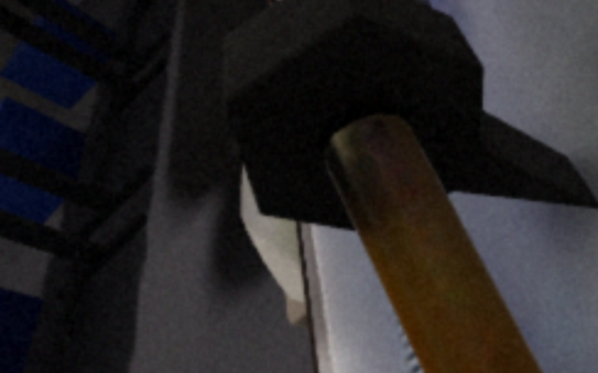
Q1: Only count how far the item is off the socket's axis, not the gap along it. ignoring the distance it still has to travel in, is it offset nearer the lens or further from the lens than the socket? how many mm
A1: nearer the lens, 4.3 mm
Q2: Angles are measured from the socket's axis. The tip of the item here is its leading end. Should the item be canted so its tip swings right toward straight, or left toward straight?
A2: Right
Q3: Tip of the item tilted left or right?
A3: Left
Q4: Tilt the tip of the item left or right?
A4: Right
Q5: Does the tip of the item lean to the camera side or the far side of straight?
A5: It leans to the camera side, by 17°.
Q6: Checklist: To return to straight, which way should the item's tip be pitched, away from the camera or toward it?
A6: The tip should be pitched 17° away from the camera.
